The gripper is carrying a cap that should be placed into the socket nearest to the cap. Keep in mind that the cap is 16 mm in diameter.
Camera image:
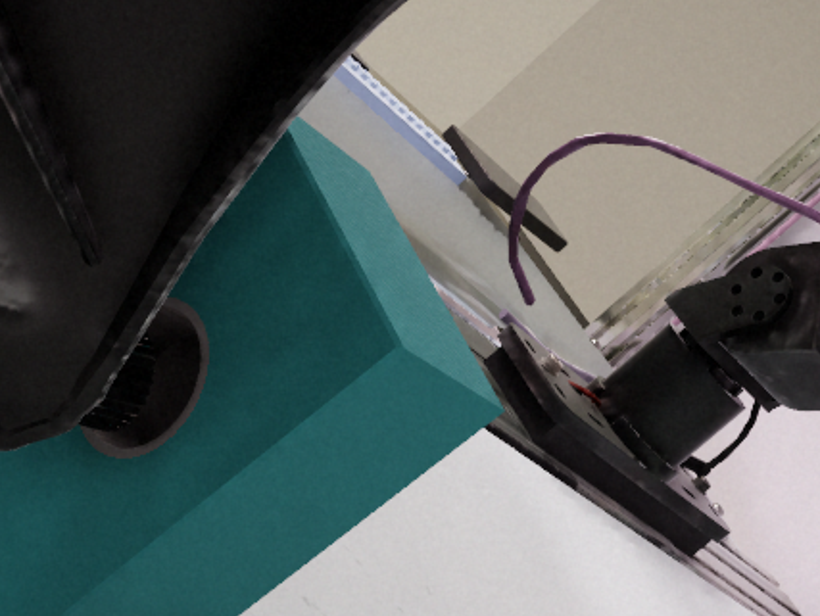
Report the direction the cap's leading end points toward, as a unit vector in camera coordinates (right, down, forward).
[0.66, 0.25, 0.71]

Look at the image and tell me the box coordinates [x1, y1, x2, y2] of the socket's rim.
[84, 305, 200, 448]

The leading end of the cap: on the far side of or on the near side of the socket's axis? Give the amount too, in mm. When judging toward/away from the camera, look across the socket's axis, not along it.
Far side, 1.3 mm

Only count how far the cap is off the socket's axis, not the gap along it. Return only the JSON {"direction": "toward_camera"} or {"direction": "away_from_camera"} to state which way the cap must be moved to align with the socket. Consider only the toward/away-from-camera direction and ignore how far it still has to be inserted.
{"direction": "toward_camera"}

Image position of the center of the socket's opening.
(141, 375)

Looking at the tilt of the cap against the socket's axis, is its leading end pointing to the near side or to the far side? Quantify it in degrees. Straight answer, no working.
Near side, 7°

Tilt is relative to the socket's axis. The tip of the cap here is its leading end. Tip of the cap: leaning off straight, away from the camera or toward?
Toward

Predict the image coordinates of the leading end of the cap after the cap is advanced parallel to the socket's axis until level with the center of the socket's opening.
(131, 382)

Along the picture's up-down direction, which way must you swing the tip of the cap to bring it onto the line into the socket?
Downward

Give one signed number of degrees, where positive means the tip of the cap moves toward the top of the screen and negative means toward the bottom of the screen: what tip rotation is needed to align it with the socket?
-9

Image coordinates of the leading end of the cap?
(122, 378)

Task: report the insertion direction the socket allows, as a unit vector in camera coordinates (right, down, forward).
[0.51, 0.35, 0.79]

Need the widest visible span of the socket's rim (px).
151 px

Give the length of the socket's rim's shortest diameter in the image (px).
105 px

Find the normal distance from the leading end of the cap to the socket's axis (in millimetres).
1.9 mm
